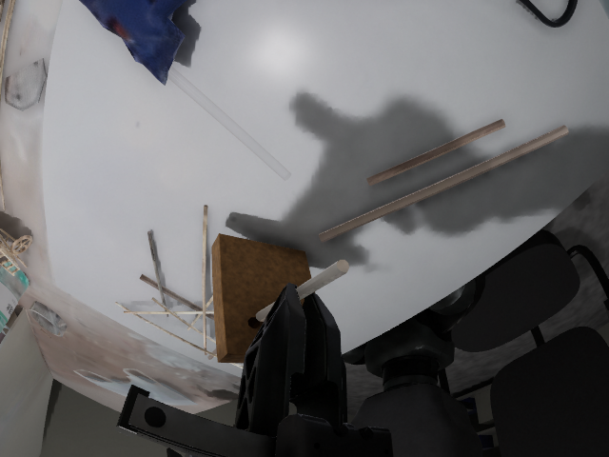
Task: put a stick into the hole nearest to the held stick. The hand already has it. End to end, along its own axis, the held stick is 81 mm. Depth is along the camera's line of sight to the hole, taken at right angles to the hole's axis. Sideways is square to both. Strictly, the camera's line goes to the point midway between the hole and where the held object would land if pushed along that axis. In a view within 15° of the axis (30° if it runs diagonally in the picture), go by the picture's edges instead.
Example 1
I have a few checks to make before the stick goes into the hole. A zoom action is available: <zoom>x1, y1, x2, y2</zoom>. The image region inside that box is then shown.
<zoom>210, 280, 310, 380</zoom>
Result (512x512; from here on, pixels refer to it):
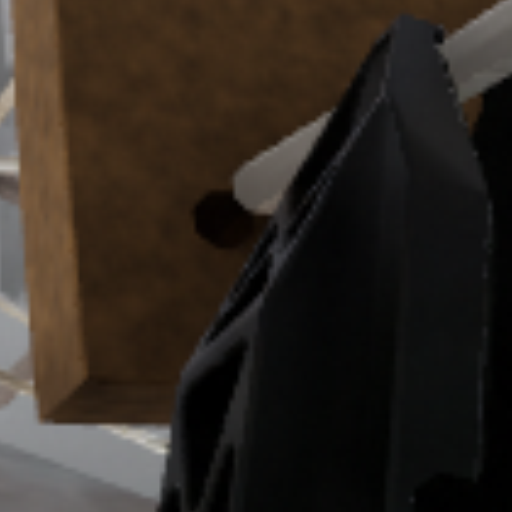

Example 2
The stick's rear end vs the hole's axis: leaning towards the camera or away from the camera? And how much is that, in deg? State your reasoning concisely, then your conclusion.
If it were straight, the stick would be seen about 36° from end-on
It's seen about 28° from end-on
Its rear end leans 36 - 28 = 8° towards the camera, so its leading end points away from the camera
Final answer: towards, 8°

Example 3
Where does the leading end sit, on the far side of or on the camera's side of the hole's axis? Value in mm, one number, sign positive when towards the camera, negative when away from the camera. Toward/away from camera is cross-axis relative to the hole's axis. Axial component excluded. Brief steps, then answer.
Leading end at [258, 187], hole at [224, 219]
Gap along the axis ≈ 2.8 mm
Pushed straight in, it lands at [249, 196]
Its miss has a component of 33.6 px away from the camera
Scale that way ≈ 6.72 px/mm
Offset = 33.6 / 6.72 = 5.0 mm
Final answer: -5.0
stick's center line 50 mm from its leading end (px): [477, 58]
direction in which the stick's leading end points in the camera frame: [-0.53, 0.47, 0.71]
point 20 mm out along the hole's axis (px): [297, 148]
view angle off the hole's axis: 34°
